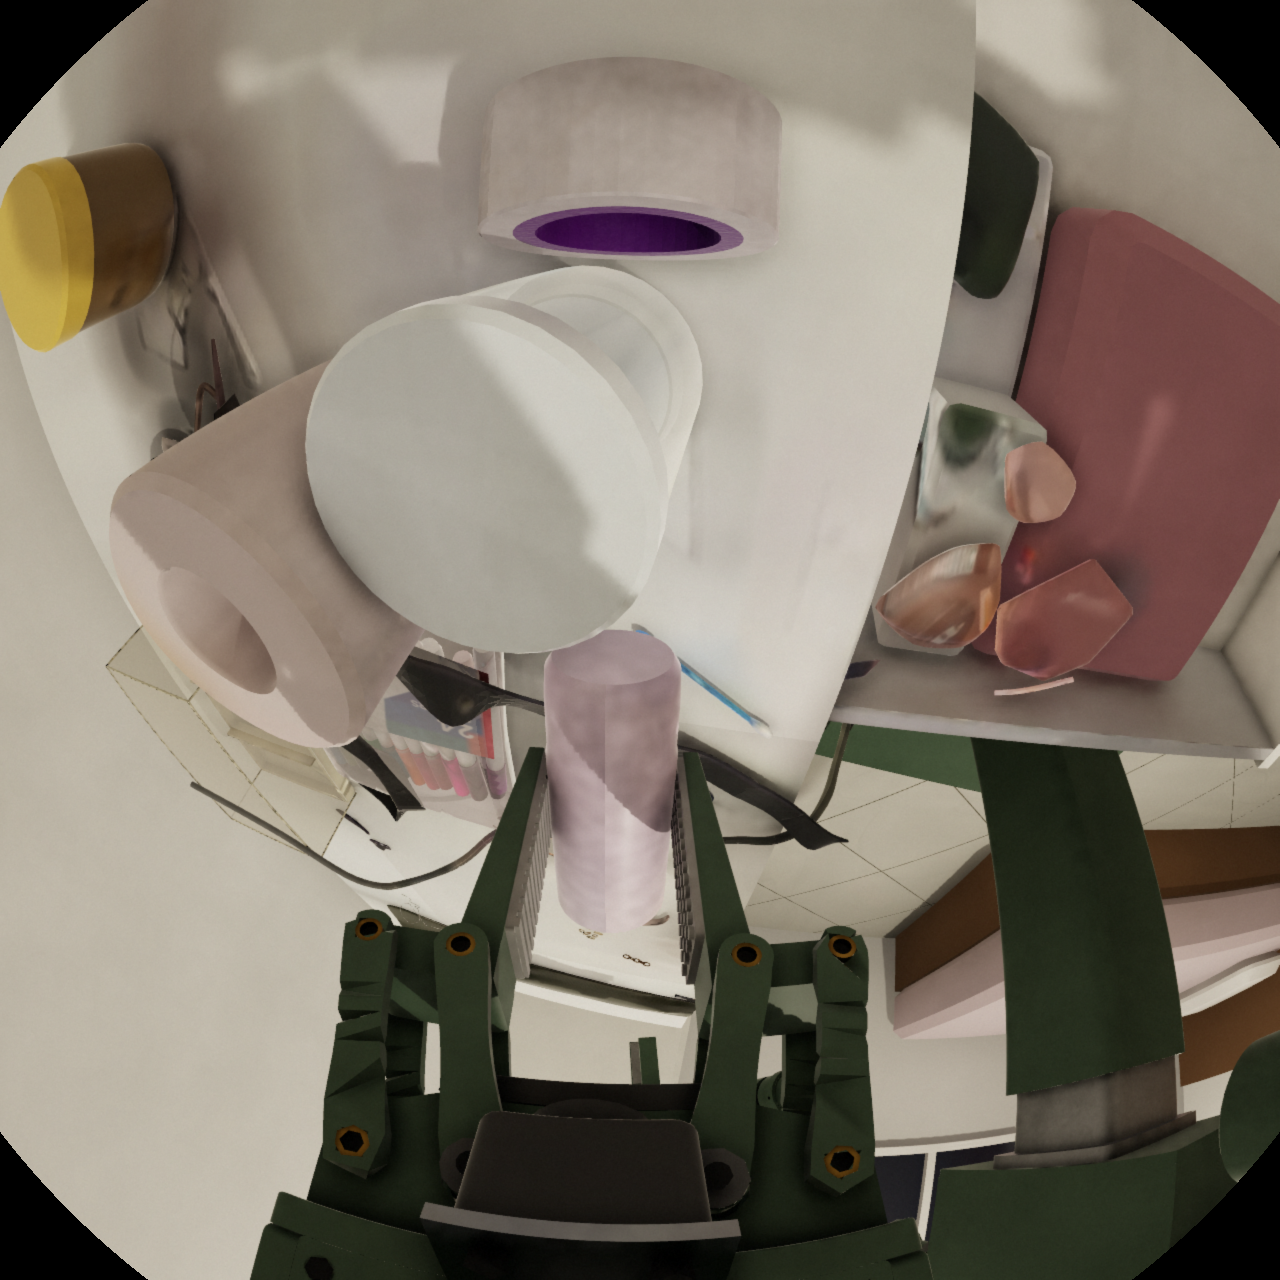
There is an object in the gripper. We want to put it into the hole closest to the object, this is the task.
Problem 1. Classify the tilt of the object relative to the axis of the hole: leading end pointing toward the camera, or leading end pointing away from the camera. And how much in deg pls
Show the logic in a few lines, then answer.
Leading end at [612, 654]
50 mm back along its center line: [611, 799]
If it were straight, that would be at [611, 792]
The difference has a component of 7.2 px toward the camera
At about 2.24 px/mm, that's 7.2 / 2.24 = 3.2 mm
Its back end leans asin(3.2 / 50) = 4° that way, so its leading end points away from the camera
So: 4 degrees away
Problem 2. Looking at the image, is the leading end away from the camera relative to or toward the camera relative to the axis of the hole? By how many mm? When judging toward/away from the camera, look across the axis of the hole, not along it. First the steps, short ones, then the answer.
Leading end at [612, 654], hole at [628, 235]
Gap along the axis ≈ 101.1 mm
Pushed straight in, it lands at [623, 239]
Its miss has a component of 4.0 px away from the camera
Scale that way ≈ 0.98 px/mm
Offset = 4.0 / 0.98 = 4.1 mm
So: 4.1 mm away
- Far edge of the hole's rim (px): [627, 252]
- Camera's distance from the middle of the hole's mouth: 12.5 cm
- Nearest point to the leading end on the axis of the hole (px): [616, 662]
